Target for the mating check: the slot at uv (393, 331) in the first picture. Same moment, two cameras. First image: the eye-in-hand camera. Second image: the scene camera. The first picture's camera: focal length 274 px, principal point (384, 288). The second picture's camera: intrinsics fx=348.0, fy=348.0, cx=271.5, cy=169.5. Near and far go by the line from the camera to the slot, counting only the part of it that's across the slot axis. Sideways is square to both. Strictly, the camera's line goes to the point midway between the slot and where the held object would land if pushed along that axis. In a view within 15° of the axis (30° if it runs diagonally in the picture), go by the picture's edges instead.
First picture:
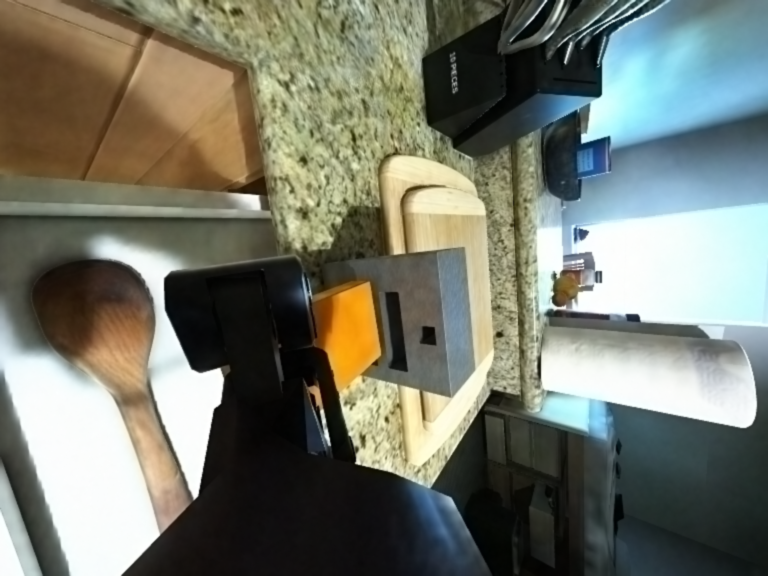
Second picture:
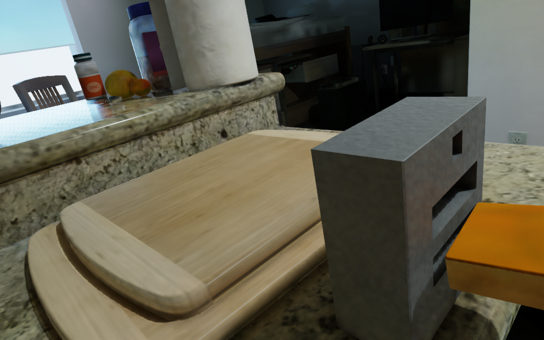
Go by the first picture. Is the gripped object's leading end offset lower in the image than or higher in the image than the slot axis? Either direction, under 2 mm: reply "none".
higher

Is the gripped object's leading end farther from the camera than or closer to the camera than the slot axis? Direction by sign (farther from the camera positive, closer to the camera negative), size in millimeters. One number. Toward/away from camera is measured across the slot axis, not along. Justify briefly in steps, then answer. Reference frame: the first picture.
The first picture: leading end at (366, 318), slot at (393, 331)
The second picture: leading end at (463, 240), slot at (456, 197)
Let g be the gap along the axis, d the offset away from the first picture's camera, and s the offset downward in the first picture
s ≈ -19.6 mm
In the first picture it looks 14.4 mm out along the axis: 0.66 g + 0.75 d + 0.05 s = 14.4
In the second picture it looks 7.6 mm out along the axis: 0.96 g + 0.23 d + 0.18 s = 7.6
Solving: g = 8.5 mm, d = 13.1 mm
Final answer: 13.1

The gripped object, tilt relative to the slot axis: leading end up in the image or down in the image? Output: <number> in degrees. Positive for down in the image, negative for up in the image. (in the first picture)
-7

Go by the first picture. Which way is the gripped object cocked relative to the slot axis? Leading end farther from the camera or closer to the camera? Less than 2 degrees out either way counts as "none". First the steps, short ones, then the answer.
If it were straight, the gripped object would be seen about 45° from end-on
It's seen about 40° from end-on
Its tail end leans 45 - 40 = 5° closer to the camera, so its leading end points farther from the camera
Final answer: farther

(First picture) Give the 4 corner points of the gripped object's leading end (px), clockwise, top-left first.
(351, 281), (370, 280), (381, 354), (363, 352)

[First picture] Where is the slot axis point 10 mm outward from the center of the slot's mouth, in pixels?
(385, 335)

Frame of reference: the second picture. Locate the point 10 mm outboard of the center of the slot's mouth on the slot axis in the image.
(475, 200)

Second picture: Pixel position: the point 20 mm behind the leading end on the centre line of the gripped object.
(505, 246)

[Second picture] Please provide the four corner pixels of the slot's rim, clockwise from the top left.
(477, 160), (476, 188), (432, 241), (432, 207)

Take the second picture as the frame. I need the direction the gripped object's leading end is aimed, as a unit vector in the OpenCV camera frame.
[-0.71, 0.00, 0.70]

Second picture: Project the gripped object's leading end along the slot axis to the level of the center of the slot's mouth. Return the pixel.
(447, 236)

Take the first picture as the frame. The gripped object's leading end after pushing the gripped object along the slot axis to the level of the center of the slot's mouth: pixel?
(373, 315)
